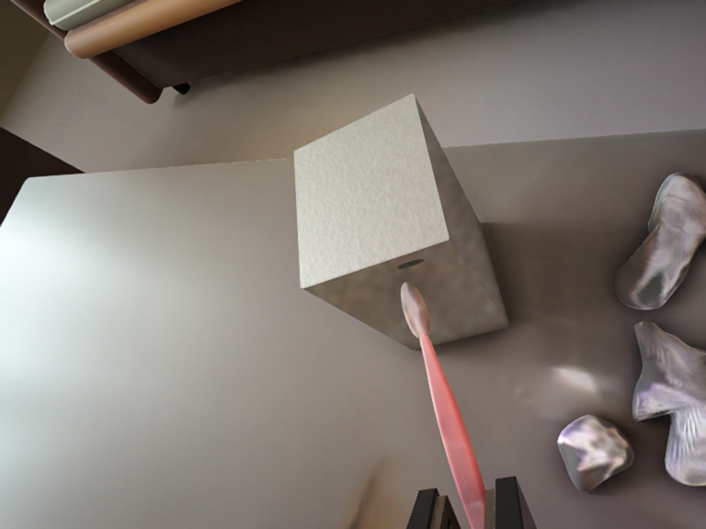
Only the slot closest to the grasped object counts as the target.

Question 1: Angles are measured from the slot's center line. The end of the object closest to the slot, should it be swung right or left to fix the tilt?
It should be swung right.

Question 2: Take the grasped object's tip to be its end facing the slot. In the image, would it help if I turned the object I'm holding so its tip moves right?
Yes

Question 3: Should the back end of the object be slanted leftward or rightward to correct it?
It should be slanted leftward.

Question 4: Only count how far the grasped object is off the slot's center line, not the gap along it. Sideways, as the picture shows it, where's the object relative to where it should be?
Too far left

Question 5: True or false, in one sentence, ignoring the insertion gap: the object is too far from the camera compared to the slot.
True, it is too far from the camera.

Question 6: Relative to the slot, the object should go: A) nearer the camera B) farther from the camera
A
